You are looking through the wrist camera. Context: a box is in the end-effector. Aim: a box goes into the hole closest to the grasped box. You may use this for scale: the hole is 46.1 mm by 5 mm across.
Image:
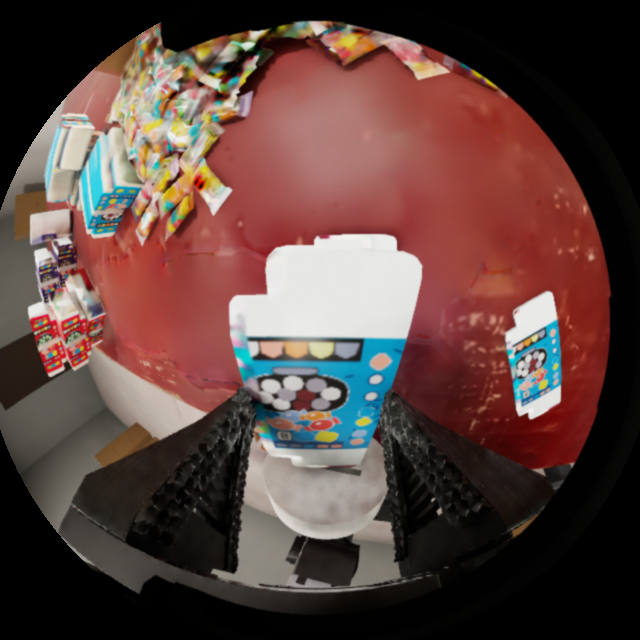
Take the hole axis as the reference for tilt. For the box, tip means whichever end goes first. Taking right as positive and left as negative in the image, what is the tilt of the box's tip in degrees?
-3°
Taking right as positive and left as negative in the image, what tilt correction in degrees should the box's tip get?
3°
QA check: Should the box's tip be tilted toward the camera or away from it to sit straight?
The tip should be tilted 12° toward the camera.
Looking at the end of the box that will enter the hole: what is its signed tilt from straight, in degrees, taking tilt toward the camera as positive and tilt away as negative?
-12°
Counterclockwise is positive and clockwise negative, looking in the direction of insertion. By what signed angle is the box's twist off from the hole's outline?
+18°
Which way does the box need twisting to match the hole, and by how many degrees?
Clockwise, 18°
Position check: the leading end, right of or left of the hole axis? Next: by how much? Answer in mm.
left, 0.5 mm
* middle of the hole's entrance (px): (327, 466)
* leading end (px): (326, 465)
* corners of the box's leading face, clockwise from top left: (296, 462), (356, 462), (356, 466), (295, 466)
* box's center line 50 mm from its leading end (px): (331, 428)
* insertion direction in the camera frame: [0.02, 0.94, 0.34]
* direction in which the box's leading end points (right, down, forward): [-0.03, 0.85, 0.53]
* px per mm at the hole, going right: 1.5
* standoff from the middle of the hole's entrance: 2.6 mm
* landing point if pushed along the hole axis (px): (326, 467)
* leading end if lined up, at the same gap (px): (327, 464)
